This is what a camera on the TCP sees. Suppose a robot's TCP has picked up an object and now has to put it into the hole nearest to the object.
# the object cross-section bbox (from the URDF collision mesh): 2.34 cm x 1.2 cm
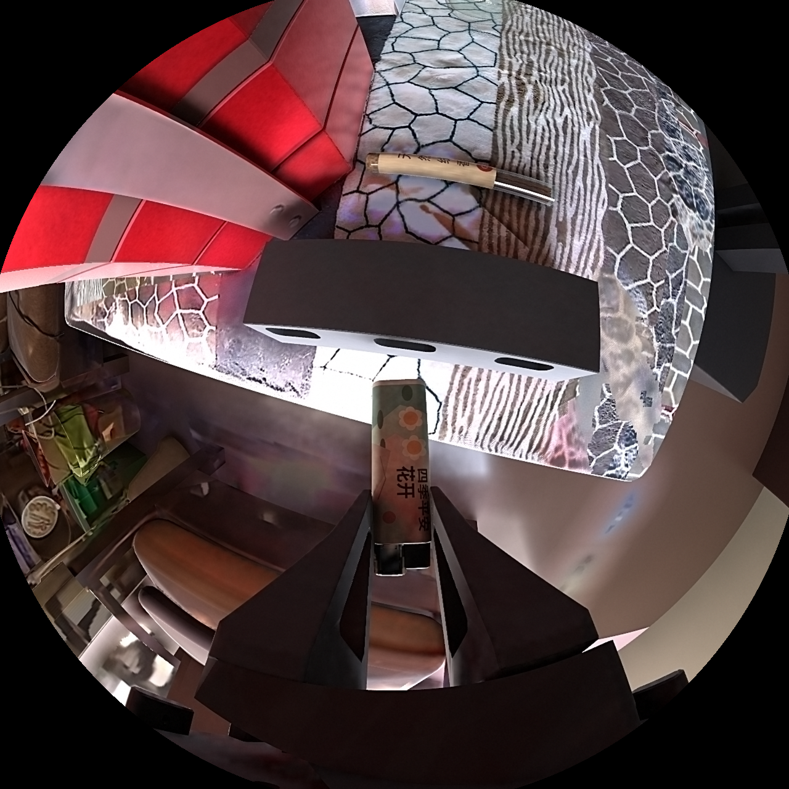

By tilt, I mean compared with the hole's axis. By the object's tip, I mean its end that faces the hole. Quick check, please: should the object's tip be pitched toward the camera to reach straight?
Yes
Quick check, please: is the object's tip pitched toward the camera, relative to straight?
No
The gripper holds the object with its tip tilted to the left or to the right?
The tip is tilted to the left.
